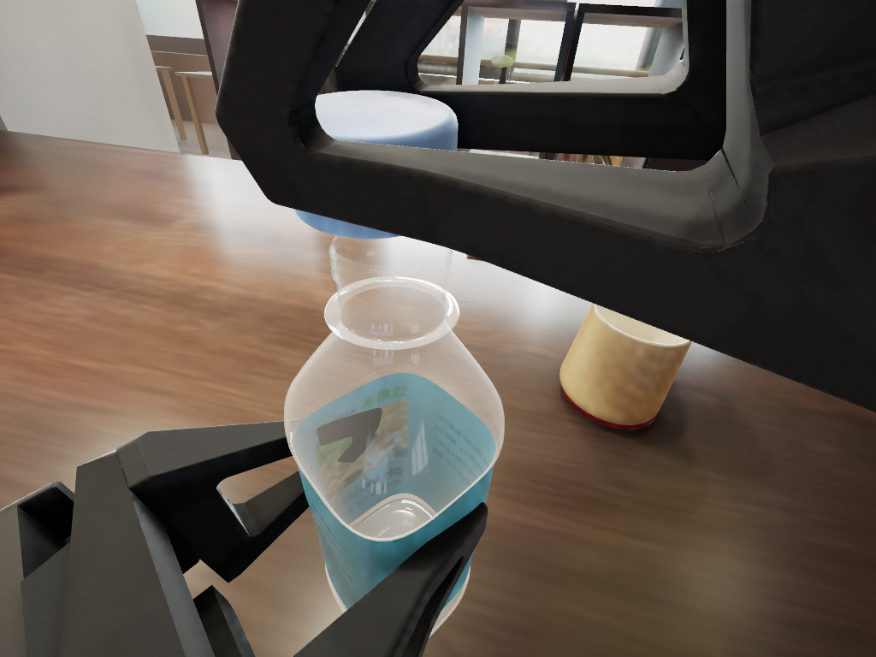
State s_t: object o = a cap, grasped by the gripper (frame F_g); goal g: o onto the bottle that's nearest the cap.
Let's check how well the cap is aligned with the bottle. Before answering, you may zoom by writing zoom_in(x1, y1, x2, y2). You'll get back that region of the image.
zoom_in(180, 20, 510, 350)
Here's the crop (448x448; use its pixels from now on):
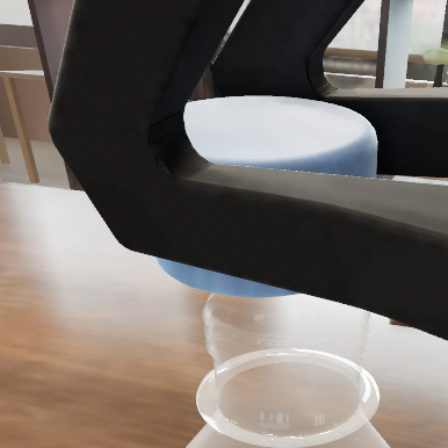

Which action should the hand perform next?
Tilt the cap's top 3.5° to the right and 8.6° further from the camera, pivoting on its lower end. Move the cap 3 mm to the right and 3 mm further from the camera. Then push it straight on.
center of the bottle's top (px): (288,304)
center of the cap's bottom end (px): (266,244)
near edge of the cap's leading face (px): (266,300)
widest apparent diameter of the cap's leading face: 218 px
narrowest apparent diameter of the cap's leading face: 97 px
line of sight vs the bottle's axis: 67.4°
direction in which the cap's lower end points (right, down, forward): [-0.02, 0.72, 0.69]
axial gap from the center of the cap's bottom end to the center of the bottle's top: 10 mm
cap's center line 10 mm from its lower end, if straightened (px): (264,168)
